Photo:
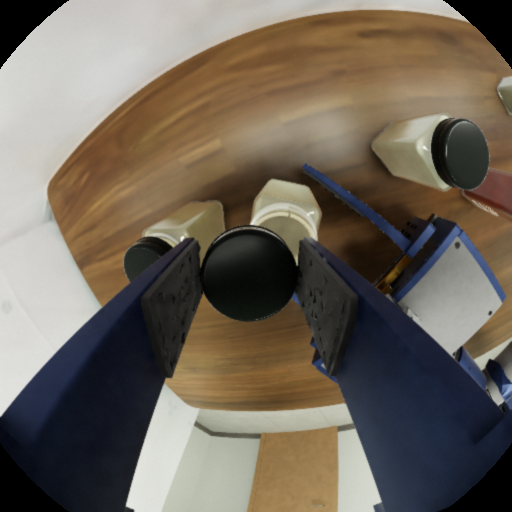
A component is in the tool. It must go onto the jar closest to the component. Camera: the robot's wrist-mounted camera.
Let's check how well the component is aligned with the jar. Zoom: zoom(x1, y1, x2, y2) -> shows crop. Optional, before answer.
zoom(150, 160, 330, 340)
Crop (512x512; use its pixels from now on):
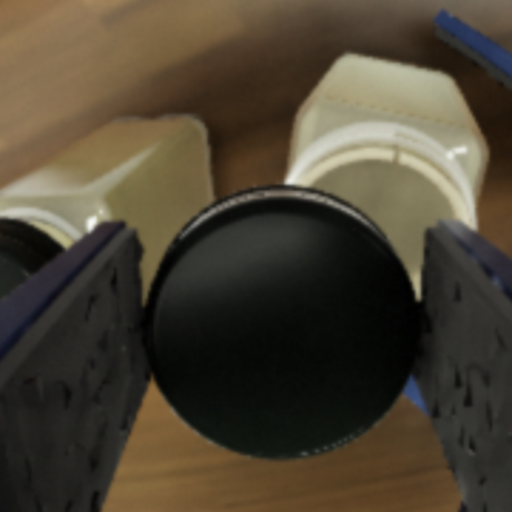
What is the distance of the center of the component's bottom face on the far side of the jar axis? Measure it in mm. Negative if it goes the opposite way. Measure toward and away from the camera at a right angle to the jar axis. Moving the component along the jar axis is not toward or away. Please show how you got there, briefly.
Leading end at (280, 314), jar at (374, 244)
Gap along the axis ≈ 17.4 mm
Pushed straight on, it lands at (297, 266)
Its miss has a component of 39.3 px away from the camera
Scale that way ≈ 4.99 px/mm
Offset = 39.3 / 4.99 = 7.9 mm
=> 7.9
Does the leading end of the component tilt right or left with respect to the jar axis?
Left
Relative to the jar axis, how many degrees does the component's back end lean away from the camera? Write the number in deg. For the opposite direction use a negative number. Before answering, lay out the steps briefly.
If it were straight, the component would be seen about 32° from end-on
It's seen about 17° from end-on
Its back end leans 32 - 17 = 15° towards the camera, so its leading end points away from the camera
=> -15
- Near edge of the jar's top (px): (398, 149)
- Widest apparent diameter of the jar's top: 199 px
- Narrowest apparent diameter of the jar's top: 181 px
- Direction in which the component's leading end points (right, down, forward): [-0.05, -0.23, 0.97]
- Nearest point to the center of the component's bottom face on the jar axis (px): (368, 290)
